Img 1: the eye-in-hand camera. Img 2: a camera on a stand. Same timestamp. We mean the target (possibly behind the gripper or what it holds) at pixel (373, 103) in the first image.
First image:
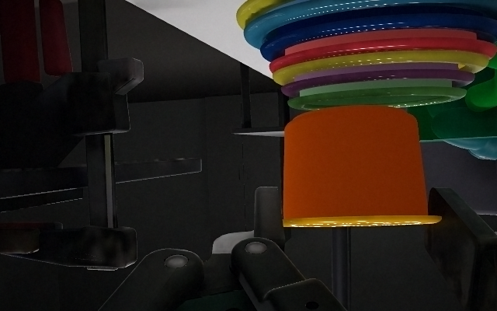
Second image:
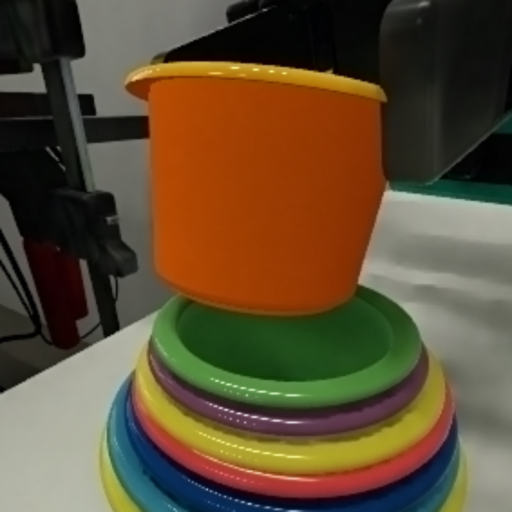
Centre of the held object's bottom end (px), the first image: (349, 119)
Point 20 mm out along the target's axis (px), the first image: (376, 166)
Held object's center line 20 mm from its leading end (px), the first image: (352, 180)
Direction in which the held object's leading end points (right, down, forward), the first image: [-0.02, -0.99, 0.15]
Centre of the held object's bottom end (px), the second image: (254, 285)
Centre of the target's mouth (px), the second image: (283, 314)
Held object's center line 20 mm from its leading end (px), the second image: (266, 185)
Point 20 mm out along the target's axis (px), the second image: (289, 217)
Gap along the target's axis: 4.5 mm
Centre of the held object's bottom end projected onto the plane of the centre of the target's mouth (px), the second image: (254, 304)
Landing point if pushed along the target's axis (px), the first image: (348, 105)

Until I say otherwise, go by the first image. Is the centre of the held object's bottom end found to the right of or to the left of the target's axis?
Left

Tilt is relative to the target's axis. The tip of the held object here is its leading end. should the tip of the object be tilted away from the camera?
no

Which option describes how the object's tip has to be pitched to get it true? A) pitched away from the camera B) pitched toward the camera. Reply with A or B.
B

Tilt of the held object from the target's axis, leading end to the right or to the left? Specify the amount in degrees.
Left, 1°

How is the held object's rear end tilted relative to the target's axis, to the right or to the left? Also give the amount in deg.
Right, 1°

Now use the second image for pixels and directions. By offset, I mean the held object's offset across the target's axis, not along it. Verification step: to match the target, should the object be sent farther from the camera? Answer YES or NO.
NO

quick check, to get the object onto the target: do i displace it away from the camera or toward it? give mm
toward the camera, 4.7 mm
